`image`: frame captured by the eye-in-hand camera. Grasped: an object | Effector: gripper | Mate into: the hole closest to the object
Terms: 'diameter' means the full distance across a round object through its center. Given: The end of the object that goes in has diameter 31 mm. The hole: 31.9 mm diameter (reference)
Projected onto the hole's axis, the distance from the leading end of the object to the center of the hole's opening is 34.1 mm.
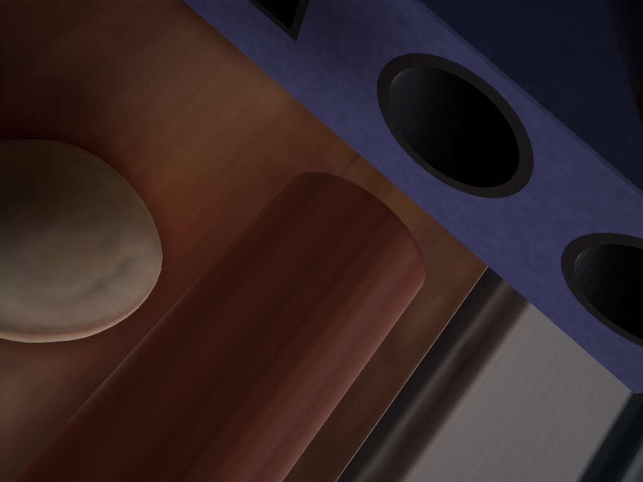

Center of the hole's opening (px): (450, 130)
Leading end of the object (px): (355, 231)
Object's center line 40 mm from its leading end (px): (215, 404)
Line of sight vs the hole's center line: 56°
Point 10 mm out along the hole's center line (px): (423, 161)
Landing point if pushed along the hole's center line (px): (459, 113)
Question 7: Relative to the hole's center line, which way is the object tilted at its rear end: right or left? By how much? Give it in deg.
Right, 2°
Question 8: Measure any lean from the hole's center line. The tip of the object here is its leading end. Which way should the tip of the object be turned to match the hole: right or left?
Right
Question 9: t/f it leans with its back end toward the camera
true
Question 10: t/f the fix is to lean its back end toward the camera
false
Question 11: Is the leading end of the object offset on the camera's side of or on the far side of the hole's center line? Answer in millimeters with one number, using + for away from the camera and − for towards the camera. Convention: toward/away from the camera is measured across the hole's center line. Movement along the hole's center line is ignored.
-6.5
